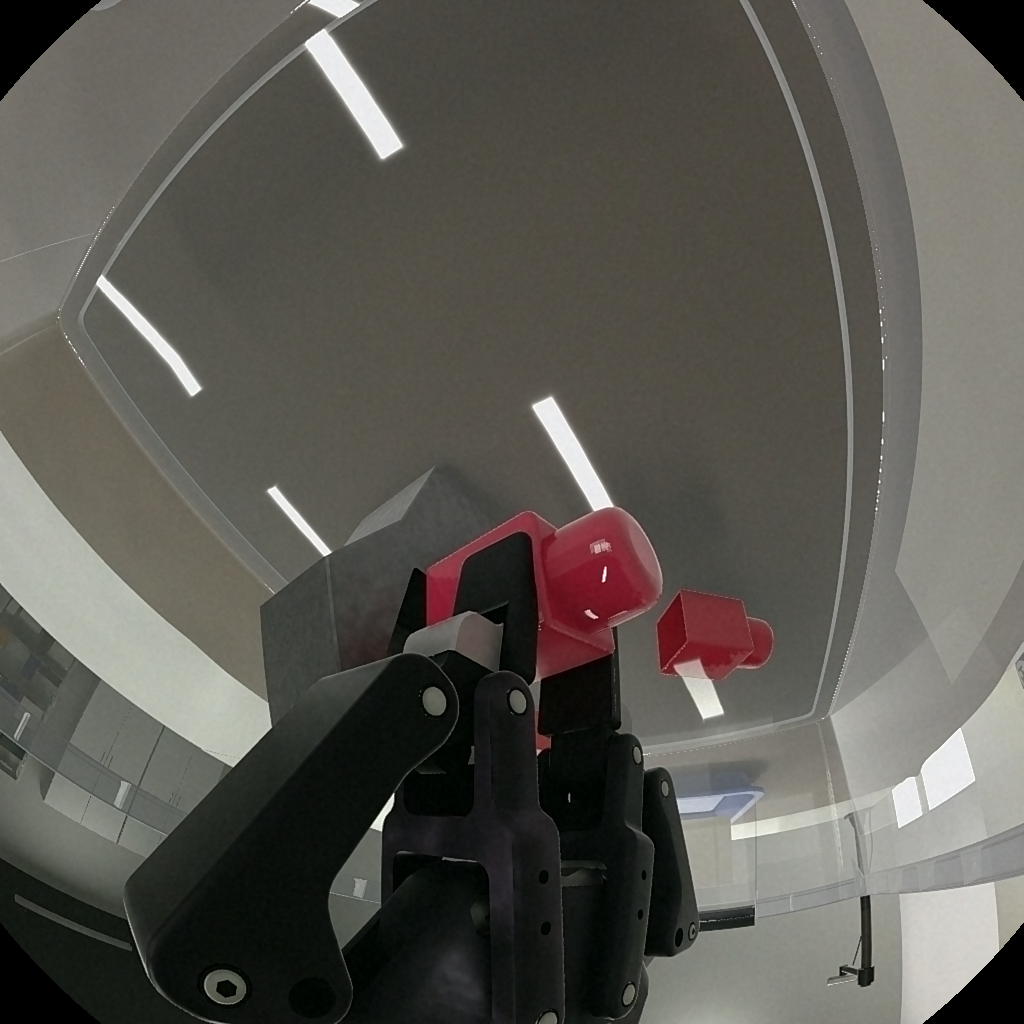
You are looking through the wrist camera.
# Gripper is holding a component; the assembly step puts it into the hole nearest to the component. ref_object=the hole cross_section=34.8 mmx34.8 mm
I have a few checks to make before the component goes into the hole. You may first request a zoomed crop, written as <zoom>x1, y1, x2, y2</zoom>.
<zoom>310, 330, 770, 790</zoom>
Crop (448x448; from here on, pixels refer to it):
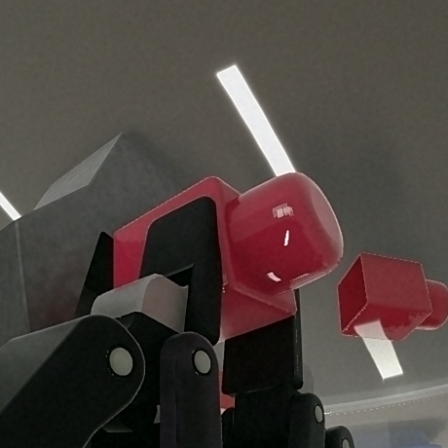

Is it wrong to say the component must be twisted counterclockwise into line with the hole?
Yes

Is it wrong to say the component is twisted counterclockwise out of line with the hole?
No

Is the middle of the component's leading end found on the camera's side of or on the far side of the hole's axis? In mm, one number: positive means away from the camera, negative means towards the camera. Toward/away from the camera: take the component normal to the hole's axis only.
-5

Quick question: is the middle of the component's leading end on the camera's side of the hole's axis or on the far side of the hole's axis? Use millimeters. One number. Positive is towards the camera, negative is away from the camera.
5

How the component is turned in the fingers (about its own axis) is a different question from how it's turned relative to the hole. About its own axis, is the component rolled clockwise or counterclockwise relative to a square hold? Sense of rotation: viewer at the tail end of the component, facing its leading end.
counterclockwise

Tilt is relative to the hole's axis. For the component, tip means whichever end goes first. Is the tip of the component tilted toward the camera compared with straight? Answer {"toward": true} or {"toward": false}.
{"toward": true}

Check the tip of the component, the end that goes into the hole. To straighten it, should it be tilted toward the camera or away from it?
Away from it

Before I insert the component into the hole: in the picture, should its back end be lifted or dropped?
Dropped

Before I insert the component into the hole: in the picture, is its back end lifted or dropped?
Lifted
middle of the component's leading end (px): (153, 294)
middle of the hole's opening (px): (128, 298)
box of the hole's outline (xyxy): [72, 229, 171, 367]
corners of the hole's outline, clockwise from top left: (101, 229), (171, 281), (156, 367), (72, 319)
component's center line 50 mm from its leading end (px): (300, 225)
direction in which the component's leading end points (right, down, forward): [-0.76, 0.46, 0.46]
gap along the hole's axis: 15 mm
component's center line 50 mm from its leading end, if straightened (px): (301, 233)
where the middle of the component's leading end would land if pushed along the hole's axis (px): (119, 306)
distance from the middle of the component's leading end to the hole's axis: 5 mm
